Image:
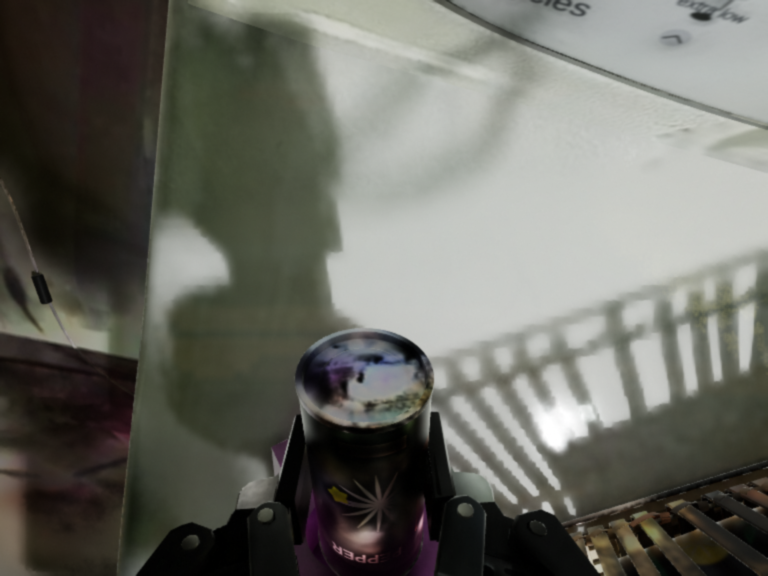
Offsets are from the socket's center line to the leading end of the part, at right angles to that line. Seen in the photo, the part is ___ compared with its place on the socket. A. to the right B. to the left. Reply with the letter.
A
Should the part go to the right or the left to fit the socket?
It should go to the left.
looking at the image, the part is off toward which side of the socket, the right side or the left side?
the right side
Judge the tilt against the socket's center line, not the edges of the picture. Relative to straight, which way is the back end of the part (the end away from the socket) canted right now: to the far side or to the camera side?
Camera side
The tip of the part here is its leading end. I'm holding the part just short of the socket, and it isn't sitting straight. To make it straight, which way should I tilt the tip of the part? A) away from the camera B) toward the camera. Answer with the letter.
B
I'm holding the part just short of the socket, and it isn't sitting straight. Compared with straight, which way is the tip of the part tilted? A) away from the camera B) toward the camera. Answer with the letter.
A
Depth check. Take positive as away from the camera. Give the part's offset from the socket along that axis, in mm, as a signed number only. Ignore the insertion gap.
-7.2
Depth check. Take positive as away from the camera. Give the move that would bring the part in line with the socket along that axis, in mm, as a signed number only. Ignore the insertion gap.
+7.2
